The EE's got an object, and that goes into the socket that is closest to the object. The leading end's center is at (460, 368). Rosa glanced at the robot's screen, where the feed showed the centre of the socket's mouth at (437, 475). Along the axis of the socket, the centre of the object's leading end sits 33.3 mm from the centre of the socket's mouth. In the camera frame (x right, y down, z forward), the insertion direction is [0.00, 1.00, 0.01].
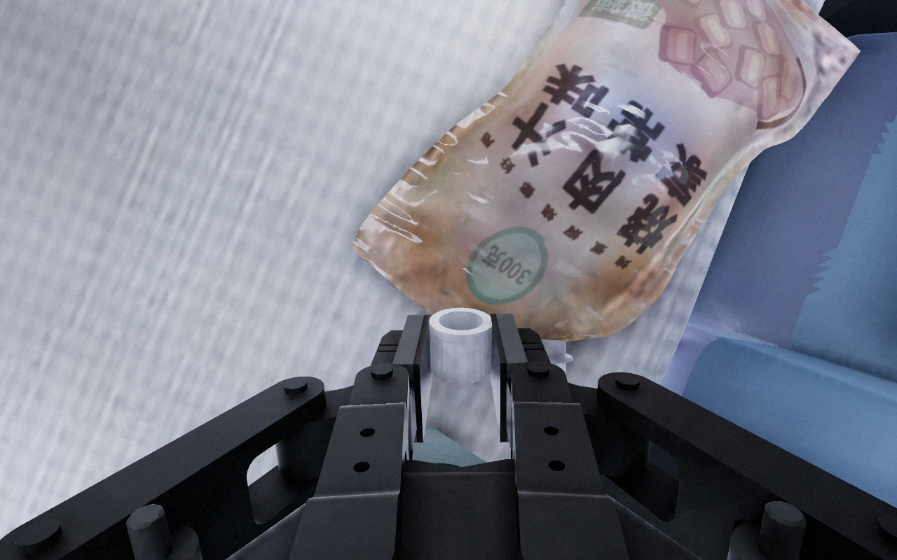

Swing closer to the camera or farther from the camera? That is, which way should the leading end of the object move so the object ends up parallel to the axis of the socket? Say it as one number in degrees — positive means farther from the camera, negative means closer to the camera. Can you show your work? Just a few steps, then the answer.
If it were straight, the object would be seen about 79° from end-on
It's seen about 60° from end-on
Its tail end leans 79 - 60 = 19° closer to the camera, so its leading end points farther from the camera
Answer: -19

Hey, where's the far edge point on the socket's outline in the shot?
(438, 463)

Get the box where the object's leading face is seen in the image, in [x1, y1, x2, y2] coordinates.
[430, 354, 491, 385]

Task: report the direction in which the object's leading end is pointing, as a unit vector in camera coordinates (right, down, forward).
[0.00, 0.94, 0.35]

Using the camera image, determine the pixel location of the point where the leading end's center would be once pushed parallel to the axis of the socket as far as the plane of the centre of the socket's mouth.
(460, 475)

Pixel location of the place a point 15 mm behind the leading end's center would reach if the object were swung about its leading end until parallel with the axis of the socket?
(460, 320)

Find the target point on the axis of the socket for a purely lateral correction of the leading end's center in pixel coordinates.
(438, 368)
